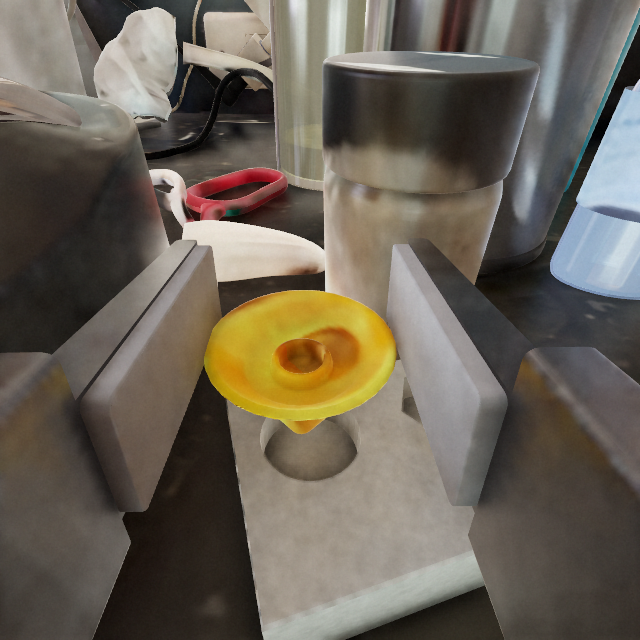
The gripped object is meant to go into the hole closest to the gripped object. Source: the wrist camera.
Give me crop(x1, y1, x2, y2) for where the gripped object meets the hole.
crop(120, 250, 420, 550)
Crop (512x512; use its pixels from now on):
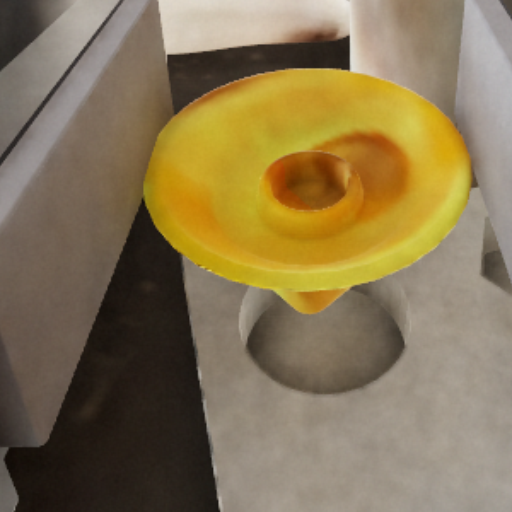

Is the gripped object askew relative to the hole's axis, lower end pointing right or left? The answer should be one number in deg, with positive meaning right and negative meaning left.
0

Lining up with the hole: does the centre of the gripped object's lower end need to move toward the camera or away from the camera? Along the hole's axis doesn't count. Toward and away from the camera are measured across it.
Away

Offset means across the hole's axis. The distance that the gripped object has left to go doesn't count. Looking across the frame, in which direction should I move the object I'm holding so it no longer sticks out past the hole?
To the right.

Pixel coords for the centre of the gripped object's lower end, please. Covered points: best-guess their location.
[311, 255]

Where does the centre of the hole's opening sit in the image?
[325, 313]

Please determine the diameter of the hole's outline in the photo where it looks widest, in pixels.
172 px

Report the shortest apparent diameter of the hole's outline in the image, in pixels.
146 px

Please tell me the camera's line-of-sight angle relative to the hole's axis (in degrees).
36°

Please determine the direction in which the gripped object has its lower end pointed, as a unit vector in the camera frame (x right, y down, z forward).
[0.00, 0.79, 0.61]

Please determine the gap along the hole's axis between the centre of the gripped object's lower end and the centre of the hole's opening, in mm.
19 mm

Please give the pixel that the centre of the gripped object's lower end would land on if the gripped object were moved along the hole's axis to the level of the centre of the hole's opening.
[313, 341]
